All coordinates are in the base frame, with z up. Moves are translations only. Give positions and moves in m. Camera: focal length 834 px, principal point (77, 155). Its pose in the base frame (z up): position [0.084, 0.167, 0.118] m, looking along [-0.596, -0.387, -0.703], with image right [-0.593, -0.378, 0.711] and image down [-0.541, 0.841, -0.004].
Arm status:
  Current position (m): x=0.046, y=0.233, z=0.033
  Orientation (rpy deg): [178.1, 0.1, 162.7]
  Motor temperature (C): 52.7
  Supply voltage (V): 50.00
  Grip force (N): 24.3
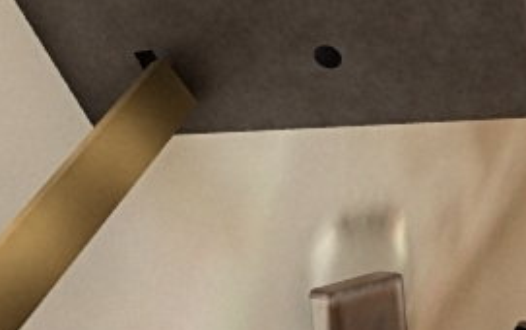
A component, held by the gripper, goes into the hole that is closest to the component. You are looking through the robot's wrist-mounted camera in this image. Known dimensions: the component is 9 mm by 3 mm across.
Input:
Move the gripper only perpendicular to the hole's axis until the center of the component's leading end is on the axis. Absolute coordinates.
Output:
x=0.047, y=0.233, z=0.030
